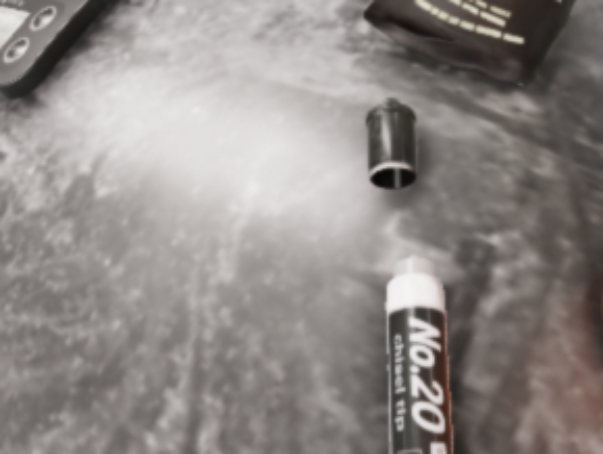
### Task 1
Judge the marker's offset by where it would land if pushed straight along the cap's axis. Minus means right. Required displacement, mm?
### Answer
5.3 mm

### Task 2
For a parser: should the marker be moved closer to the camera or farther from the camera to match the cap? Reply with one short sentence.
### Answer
It should be moved closer to the camera.

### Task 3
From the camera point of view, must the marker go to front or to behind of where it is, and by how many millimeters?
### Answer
To front, 2.4 mm

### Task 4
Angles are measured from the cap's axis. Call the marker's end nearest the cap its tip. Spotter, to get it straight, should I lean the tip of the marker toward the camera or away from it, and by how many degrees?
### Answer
Toward the camera, 7°

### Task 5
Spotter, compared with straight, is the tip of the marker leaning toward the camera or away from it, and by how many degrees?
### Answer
Away from the camera, 7°

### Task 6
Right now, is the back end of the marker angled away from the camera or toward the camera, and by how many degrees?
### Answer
Toward the camera, 7 degrees
